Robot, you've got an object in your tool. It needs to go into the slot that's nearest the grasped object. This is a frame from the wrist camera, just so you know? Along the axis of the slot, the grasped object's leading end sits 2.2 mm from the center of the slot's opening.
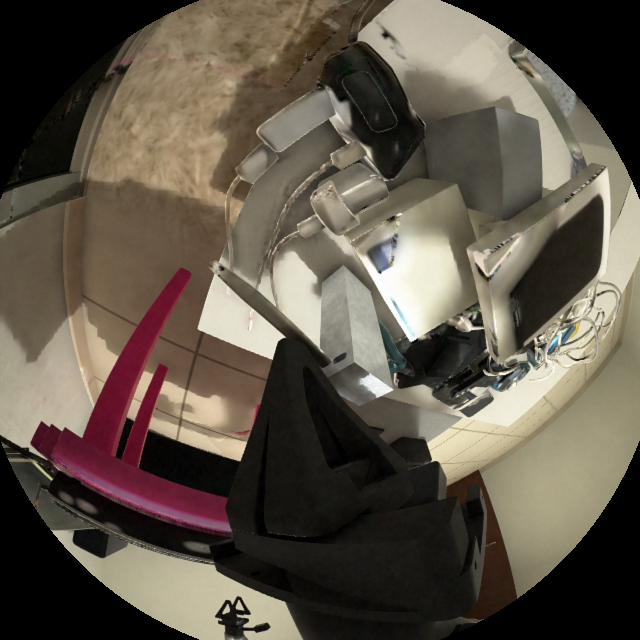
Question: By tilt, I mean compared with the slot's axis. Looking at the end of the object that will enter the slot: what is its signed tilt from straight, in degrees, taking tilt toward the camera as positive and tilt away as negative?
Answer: 14°
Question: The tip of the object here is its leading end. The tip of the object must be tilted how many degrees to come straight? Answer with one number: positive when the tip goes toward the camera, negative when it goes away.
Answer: -14°
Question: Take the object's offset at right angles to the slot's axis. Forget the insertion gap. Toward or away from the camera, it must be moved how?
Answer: Toward the camera
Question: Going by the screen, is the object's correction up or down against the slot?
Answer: The correction is up on the screen.
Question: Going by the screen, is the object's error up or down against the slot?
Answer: The error is down on the screen.
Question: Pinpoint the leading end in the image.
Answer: (328, 365)
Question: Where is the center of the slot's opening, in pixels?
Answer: (339, 358)
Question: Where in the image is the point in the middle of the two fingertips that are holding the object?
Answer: (291, 341)
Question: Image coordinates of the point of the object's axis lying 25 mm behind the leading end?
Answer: (290, 333)
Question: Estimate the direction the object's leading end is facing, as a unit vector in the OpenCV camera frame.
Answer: [0.73, 0.66, 0.20]
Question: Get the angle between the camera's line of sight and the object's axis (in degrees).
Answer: 70
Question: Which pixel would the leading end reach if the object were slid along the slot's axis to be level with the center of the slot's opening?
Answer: (331, 367)
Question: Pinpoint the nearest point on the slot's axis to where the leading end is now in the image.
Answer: (336, 356)
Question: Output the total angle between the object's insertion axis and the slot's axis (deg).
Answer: 15
